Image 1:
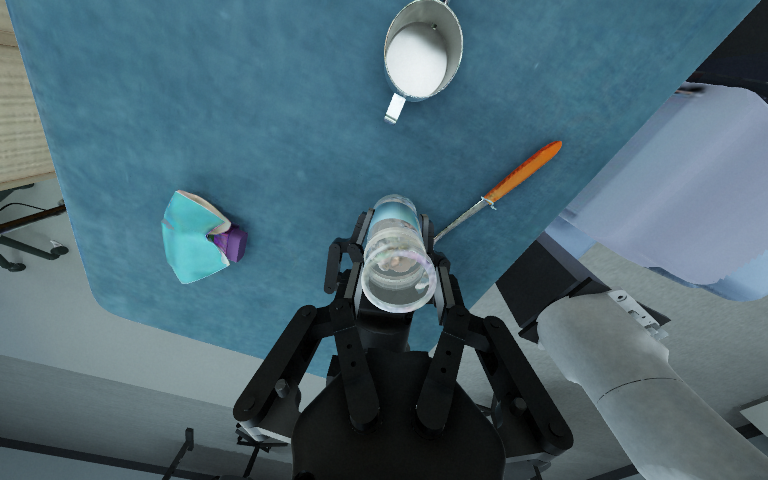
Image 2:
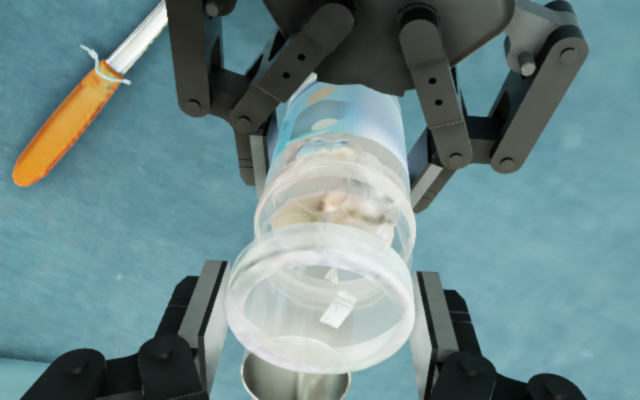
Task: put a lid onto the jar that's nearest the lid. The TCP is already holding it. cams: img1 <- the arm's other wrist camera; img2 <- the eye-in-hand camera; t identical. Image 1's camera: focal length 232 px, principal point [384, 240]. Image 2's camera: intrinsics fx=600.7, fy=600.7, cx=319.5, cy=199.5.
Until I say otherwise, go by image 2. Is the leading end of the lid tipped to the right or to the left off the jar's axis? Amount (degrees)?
left, 1°
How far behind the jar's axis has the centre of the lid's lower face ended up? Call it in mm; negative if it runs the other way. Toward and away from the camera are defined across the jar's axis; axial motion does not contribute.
3
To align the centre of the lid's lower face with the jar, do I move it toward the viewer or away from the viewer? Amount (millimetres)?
toward, 3 mm
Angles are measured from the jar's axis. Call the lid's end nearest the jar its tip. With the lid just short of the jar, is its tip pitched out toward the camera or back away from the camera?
Out toward the camera
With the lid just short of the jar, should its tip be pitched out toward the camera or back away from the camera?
Back away from the camera
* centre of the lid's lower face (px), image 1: [398, 275]
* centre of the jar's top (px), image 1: [395, 267]
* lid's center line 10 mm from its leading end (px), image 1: [398, 282]
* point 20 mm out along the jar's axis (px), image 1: [395, 283]
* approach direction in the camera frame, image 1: [0.04, -0.51, 0.86]
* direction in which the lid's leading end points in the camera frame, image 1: [0.05, -0.39, 0.92]
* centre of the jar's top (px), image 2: [330, 256]
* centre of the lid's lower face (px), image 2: [320, 291]
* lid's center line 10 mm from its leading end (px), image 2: [319, 316]
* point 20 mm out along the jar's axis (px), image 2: [326, 296]
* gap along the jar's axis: 14 mm
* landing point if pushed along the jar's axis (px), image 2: [323, 262]
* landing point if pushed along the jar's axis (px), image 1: [398, 264]
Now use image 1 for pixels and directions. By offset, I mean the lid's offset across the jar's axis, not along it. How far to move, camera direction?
3 mm away from the camera.
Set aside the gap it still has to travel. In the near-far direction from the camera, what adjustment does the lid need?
Move it farther from the camera.
